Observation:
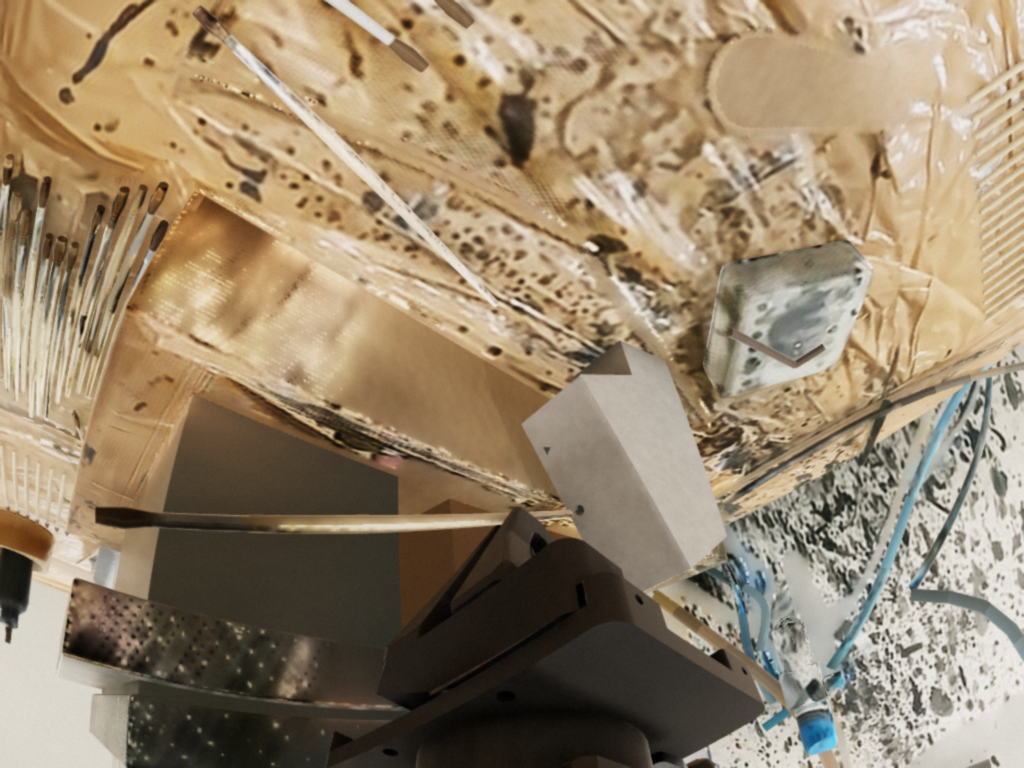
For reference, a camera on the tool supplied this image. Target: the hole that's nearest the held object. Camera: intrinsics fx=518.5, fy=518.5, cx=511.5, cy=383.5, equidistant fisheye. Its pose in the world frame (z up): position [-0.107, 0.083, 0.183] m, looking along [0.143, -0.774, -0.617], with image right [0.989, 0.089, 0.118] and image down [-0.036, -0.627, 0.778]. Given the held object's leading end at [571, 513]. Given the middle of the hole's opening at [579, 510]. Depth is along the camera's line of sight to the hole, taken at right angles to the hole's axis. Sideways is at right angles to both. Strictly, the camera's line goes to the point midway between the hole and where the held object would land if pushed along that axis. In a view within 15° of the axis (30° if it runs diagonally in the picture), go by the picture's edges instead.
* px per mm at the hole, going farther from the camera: 1.8
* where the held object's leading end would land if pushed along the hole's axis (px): [580, 510]
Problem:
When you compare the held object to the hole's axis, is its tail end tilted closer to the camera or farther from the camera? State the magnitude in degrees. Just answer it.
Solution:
farther, 1.7 degrees
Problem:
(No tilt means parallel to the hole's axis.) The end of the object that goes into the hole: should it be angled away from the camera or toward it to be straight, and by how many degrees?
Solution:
Away from the camera, 1.7°
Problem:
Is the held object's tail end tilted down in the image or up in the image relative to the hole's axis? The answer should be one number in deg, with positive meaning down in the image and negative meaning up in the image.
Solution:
-9.9
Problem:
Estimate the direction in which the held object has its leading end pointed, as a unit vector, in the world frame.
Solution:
[0.80, -0.56, -0.24]
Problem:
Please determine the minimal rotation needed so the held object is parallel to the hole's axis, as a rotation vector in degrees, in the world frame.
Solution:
[6, 8, 0]
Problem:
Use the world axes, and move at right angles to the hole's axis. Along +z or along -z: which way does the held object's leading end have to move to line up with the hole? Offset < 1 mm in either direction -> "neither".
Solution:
neither
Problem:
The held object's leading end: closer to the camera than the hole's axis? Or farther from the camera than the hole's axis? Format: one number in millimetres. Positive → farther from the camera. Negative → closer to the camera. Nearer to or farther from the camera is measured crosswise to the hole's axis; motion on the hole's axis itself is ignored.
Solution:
-0.4
